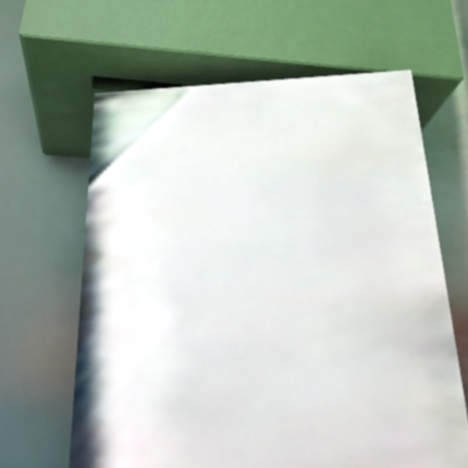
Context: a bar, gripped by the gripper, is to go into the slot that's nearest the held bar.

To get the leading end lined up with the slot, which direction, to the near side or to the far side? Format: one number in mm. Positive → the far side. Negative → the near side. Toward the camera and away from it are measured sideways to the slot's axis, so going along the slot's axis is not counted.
11.4

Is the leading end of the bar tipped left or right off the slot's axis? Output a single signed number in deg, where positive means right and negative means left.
-2

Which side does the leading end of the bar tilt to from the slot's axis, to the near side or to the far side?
near side

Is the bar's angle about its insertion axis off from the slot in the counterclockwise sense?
Yes.

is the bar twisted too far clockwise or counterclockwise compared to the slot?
counterclockwise
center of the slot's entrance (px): [241, 97]
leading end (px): [250, 87]
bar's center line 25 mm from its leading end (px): [254, 179]
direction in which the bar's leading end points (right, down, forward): [-0.02, -0.90, 0.44]
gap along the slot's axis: 4.2 mm
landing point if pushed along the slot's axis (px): [250, 73]
